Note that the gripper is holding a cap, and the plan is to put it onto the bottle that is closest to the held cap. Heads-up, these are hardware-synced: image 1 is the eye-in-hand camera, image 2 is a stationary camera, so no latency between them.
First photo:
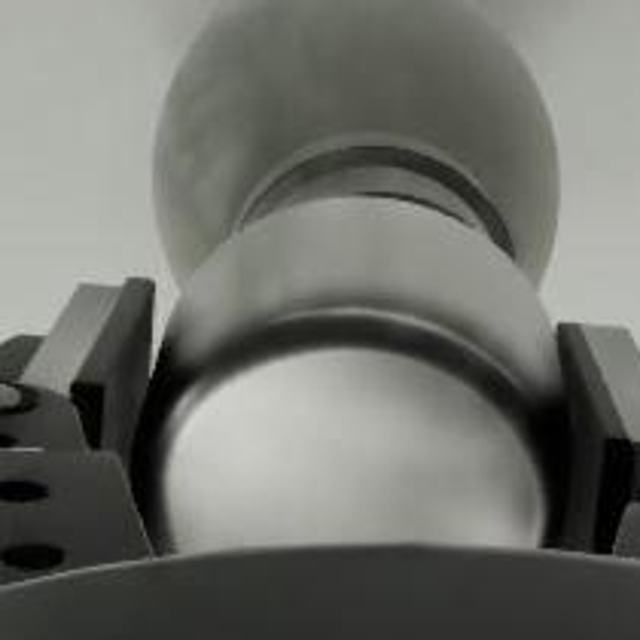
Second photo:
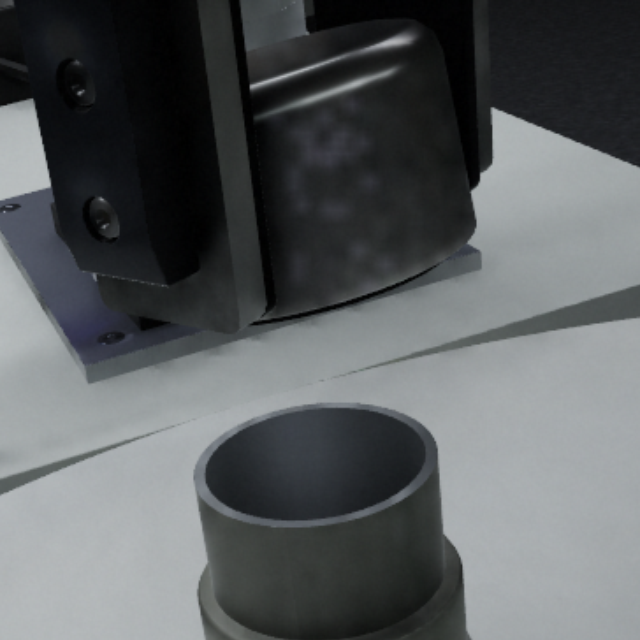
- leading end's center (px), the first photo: [360, 376]
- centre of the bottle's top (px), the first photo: [377, 331]
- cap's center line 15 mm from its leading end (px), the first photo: [356, 450]
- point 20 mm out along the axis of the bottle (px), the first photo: [383, 381]
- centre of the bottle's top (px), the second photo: [313, 460]
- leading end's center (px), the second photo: [317, 274]
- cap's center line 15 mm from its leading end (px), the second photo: [287, 155]
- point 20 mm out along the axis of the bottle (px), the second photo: [296, 321]
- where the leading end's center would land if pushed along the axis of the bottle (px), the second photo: [337, 454]
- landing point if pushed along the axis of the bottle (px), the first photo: [355, 312]

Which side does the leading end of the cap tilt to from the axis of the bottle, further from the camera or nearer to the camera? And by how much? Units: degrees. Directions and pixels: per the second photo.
nearer, 8.0°

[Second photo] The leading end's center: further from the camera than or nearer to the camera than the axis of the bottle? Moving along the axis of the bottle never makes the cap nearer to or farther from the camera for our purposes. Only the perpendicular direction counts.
further

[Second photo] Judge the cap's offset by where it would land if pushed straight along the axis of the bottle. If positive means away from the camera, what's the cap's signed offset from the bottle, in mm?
+1 mm

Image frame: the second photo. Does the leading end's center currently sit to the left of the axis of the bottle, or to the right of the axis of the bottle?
right

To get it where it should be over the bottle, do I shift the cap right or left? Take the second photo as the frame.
left

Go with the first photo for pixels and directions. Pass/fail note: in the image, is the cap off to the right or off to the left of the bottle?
Off to the left

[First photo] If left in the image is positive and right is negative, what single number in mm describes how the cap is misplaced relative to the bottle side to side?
+2 mm

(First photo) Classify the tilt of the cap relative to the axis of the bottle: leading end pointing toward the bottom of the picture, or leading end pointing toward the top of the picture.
up

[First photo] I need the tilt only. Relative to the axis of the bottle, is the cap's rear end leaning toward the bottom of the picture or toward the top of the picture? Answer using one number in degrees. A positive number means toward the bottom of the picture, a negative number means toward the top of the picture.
+10.4
